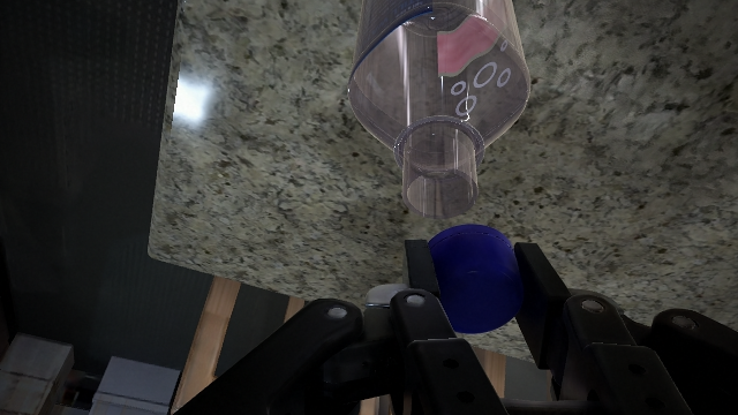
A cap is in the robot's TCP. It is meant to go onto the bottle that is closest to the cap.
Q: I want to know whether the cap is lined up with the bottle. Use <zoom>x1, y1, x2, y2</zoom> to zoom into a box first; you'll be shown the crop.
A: <zoom>370, 120, 640, 390</zoom>
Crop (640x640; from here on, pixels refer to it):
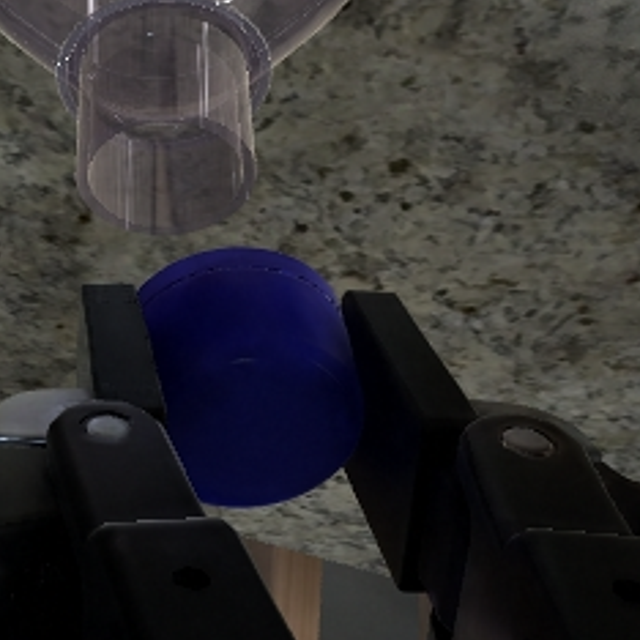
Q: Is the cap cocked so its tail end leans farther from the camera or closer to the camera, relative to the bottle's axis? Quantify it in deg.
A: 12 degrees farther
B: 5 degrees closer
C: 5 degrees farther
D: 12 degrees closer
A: D
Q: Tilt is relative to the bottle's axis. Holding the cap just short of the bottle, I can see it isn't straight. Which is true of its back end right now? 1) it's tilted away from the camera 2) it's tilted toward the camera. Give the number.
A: 2
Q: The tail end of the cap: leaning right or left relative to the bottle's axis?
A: Right
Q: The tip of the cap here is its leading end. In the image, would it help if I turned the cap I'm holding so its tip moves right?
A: Yes
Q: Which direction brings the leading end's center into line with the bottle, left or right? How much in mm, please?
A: 7.8 mm left
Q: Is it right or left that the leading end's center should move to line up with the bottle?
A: Left
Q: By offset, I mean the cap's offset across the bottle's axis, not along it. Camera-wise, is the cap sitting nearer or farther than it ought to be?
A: farther
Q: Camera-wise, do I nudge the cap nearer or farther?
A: nearer
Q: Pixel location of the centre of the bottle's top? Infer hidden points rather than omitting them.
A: (165, 177)
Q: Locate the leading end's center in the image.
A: (229, 333)
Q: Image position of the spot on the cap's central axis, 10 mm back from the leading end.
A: (239, 384)
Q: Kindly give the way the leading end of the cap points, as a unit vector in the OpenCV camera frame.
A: [0.02, -0.59, 0.81]
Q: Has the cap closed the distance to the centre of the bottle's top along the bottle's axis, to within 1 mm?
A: No
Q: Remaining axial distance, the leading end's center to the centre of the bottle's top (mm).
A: 19.8 mm
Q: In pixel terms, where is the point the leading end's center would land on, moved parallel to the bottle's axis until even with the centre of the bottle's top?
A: (222, 222)
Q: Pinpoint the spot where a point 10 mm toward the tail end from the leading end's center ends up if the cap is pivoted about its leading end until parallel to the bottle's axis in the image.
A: (233, 395)
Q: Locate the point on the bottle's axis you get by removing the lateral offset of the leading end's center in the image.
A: (167, 288)
